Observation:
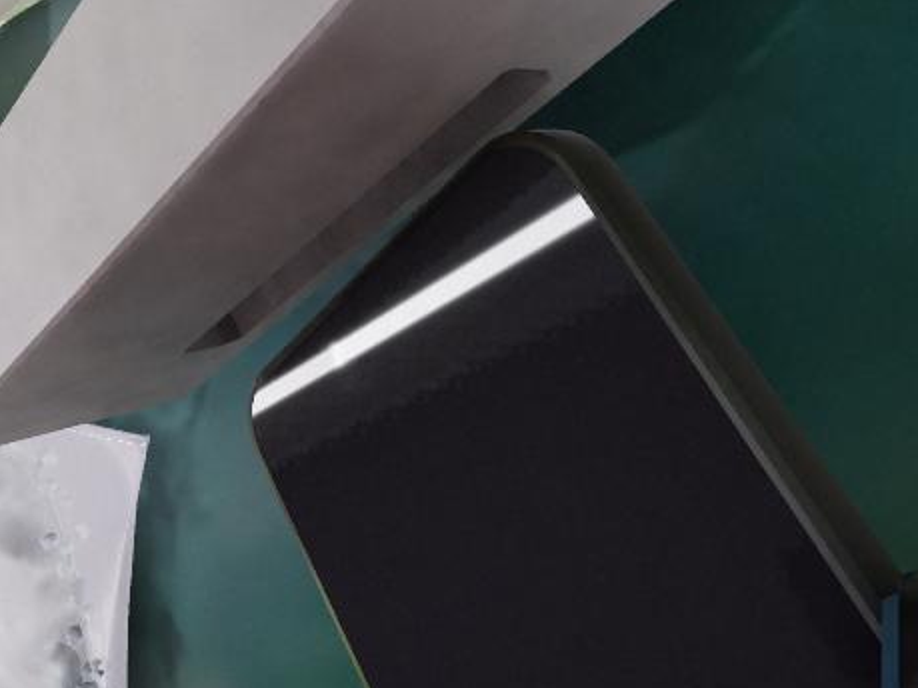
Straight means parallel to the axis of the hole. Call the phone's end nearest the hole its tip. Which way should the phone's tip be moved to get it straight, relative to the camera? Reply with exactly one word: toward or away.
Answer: toward

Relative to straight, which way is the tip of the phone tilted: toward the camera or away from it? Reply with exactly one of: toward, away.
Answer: away

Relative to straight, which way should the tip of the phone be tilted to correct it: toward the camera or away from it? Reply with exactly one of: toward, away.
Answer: toward

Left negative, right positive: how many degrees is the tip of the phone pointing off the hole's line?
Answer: -3°

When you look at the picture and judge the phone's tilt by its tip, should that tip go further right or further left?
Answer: The tip should go further right.

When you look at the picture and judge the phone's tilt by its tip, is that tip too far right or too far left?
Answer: The tip is too far left.

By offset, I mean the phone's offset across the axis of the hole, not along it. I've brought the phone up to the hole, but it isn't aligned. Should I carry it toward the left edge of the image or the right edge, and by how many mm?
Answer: The left edge, 2.1 mm

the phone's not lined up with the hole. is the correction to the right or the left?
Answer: to the left

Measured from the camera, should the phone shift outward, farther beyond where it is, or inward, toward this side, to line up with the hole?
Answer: Inward

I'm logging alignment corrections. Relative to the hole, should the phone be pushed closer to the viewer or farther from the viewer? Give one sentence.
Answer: It should be pushed closer to the viewer.

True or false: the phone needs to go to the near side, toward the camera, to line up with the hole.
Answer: True
